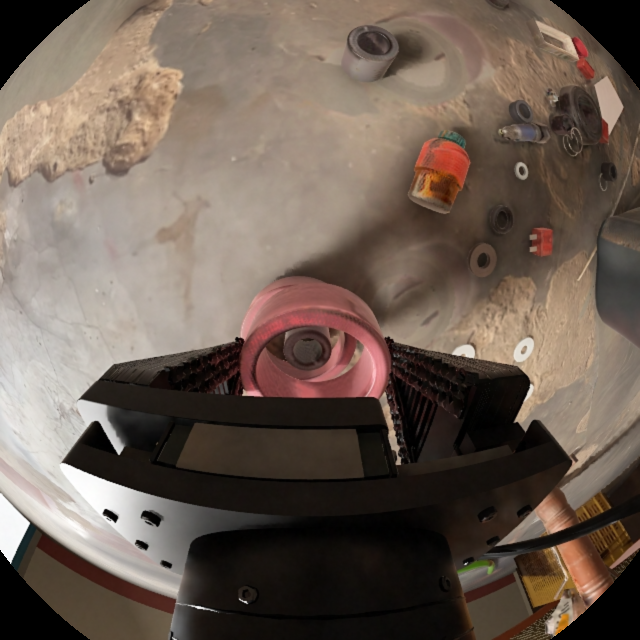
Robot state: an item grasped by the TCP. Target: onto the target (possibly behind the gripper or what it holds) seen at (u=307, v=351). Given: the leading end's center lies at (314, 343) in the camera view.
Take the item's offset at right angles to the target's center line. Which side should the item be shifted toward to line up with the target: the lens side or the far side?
the far side
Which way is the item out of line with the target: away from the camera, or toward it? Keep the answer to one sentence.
It is out of line toward the camera.
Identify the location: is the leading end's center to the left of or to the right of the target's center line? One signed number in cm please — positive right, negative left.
0.41
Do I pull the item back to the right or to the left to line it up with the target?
left
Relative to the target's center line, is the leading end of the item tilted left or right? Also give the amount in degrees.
1 degree right
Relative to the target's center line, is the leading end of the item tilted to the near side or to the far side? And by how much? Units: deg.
5 degrees to the near side
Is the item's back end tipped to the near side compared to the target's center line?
No
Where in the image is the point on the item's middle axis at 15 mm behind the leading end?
(315, 360)
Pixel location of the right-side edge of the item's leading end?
(379, 341)
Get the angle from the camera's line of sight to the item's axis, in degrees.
33
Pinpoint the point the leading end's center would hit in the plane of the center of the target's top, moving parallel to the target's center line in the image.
(314, 336)
